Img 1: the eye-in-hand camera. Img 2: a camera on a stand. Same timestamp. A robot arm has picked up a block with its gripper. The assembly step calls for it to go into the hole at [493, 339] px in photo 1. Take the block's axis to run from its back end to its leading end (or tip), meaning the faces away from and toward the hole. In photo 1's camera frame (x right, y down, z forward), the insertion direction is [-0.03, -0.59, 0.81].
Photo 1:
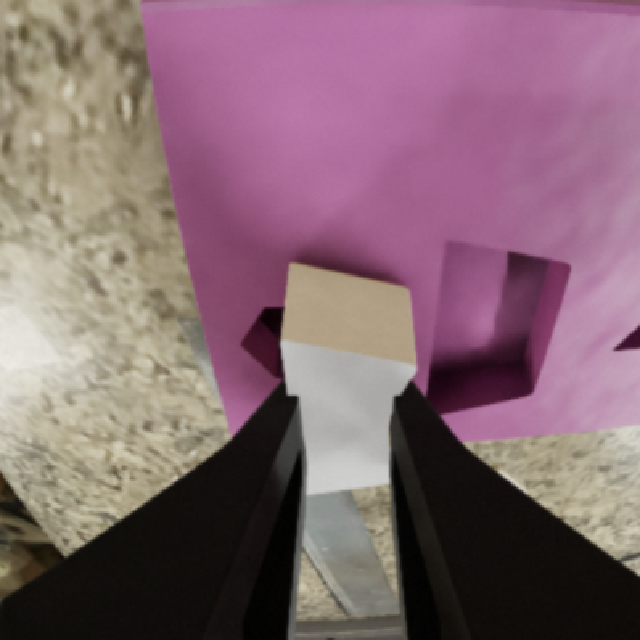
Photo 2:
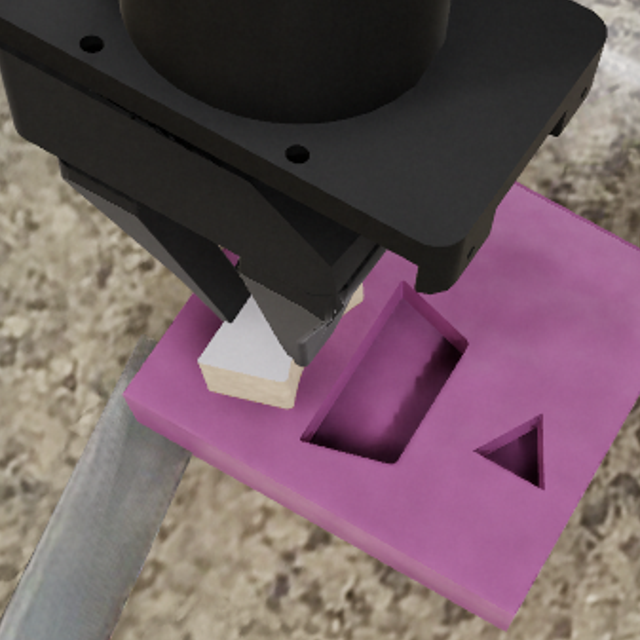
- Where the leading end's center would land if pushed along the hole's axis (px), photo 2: (294, 335)
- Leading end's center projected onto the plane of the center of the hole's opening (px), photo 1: (351, 351)
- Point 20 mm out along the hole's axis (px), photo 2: (392, 349)
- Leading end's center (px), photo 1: (351, 355)
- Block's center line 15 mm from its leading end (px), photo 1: (351, 418)
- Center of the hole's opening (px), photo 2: (392, 380)
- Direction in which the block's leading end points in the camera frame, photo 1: [-0.02, -0.58, 0.82]
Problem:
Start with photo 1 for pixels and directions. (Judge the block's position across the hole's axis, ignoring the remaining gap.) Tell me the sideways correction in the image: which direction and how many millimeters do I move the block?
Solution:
Right, 27.9 mm
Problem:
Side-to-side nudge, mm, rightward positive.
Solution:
27.9 mm
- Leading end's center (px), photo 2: (294, 333)
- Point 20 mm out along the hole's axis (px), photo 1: (512, 423)
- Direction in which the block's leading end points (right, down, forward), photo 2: [-0.06, 0.27, 0.96]
